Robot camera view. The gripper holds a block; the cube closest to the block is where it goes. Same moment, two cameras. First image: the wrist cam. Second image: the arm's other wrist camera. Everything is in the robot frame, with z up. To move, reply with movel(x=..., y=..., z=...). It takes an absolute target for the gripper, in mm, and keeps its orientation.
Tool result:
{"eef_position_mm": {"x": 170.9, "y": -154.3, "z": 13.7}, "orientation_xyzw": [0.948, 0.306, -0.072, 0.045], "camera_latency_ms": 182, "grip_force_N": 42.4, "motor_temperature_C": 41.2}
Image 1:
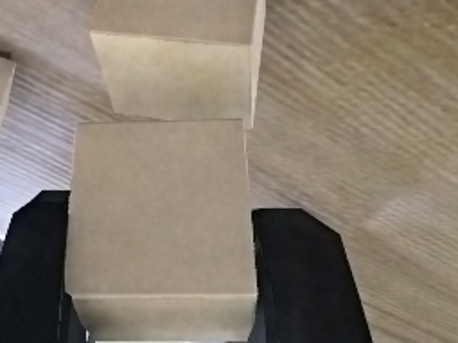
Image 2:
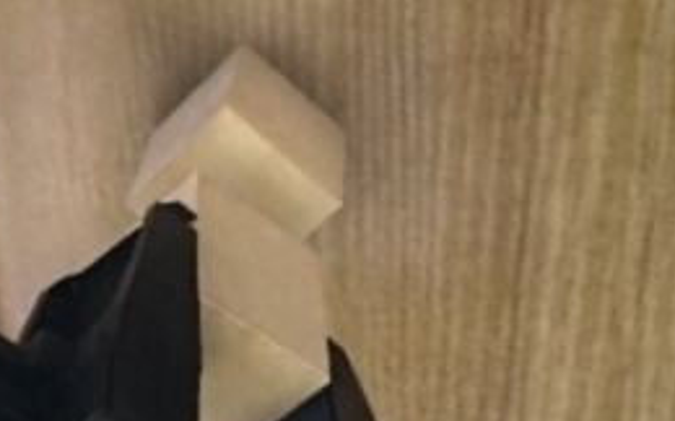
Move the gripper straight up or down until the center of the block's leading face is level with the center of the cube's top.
movel(x=170.9, y=-154.3, z=1.4)
